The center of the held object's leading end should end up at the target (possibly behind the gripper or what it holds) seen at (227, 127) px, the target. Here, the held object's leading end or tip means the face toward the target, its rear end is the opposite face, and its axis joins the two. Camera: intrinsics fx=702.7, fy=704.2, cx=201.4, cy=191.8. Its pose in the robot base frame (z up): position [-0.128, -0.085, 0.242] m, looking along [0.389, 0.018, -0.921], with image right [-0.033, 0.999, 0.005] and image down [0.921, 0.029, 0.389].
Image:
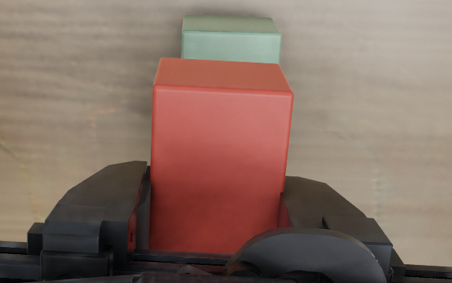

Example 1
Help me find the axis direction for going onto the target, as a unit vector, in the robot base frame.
[0.00, 0.00, -1.00]
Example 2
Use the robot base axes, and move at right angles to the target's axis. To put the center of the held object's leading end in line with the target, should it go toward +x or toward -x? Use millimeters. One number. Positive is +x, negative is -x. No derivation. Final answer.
-0.6
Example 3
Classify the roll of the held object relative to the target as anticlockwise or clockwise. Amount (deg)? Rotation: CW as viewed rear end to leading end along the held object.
1 degree clockwise
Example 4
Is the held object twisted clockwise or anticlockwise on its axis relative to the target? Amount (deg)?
1 degree clockwise
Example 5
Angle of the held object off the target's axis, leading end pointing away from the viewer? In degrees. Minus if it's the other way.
1
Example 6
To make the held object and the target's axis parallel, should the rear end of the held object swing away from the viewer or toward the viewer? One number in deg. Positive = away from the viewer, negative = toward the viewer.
1
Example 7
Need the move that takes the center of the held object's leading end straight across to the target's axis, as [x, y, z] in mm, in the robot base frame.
[-0.6, 5.3, 0.0]
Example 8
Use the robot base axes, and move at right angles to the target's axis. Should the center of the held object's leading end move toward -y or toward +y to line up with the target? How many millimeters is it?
5.3 mm +y
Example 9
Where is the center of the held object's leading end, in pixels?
(212, 172)
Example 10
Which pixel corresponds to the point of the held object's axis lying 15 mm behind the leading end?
(213, 194)
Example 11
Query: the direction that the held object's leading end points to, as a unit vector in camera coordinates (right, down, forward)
[0.00, -0.38, 0.93]
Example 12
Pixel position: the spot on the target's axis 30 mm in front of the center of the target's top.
(231, 160)
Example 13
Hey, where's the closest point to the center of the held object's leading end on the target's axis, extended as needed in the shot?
(233, 171)
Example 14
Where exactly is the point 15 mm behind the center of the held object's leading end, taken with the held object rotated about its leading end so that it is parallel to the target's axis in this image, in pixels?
(214, 195)
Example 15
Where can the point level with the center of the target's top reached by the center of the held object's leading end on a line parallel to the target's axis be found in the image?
(210, 128)
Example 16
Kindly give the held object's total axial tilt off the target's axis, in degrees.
1
